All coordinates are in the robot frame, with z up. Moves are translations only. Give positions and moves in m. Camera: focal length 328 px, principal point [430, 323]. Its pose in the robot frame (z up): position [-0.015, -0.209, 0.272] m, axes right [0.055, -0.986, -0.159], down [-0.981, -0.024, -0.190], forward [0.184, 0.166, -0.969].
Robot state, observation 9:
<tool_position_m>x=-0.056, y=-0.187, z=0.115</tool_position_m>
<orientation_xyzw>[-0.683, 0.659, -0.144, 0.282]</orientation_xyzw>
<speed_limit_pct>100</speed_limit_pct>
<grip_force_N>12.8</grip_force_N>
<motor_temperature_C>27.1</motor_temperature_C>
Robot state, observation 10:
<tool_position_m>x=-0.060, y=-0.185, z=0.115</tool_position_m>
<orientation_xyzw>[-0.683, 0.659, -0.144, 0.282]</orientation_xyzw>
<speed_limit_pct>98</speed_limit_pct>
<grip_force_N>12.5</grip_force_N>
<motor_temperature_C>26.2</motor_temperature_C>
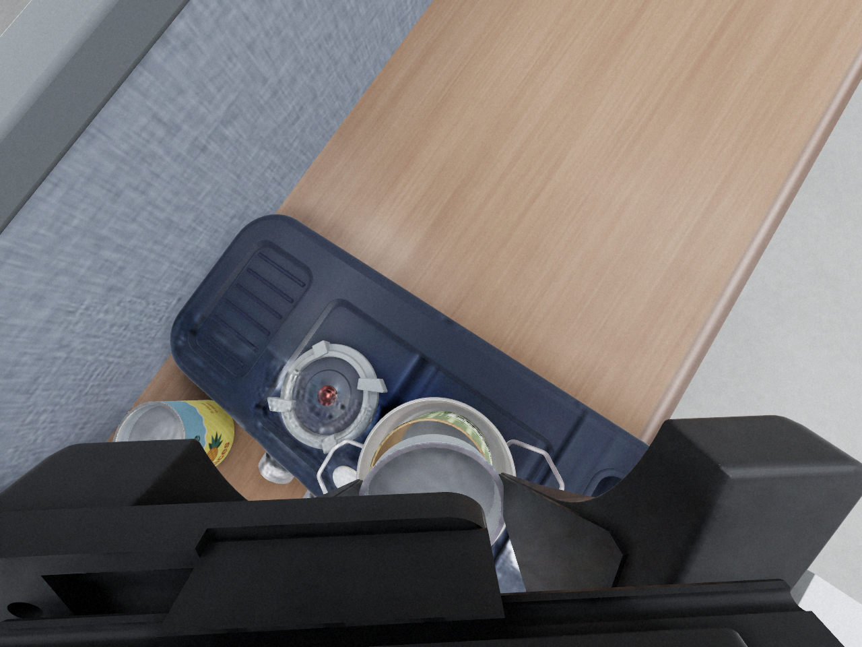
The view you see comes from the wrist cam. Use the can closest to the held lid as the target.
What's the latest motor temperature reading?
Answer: 26.2 C
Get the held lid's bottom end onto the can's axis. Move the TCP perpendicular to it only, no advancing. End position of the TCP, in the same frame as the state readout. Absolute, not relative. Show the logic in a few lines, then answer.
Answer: Now at x=-0.060, y=-0.185, z=0.115
Move by x=0.000, y=0.004, z=0.000
x: -0.060 + 0.000 = -0.060
y: -0.185 + 0.004 = -0.181
z: 0.115 + 0.000 = 0.115
Answer: x=-0.060, y=-0.181, z=0.115
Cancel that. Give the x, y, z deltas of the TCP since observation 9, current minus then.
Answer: x=-0.004, y=0.002, z=0.000
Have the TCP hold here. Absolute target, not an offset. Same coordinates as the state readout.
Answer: x=-0.060, y=-0.185, z=0.115
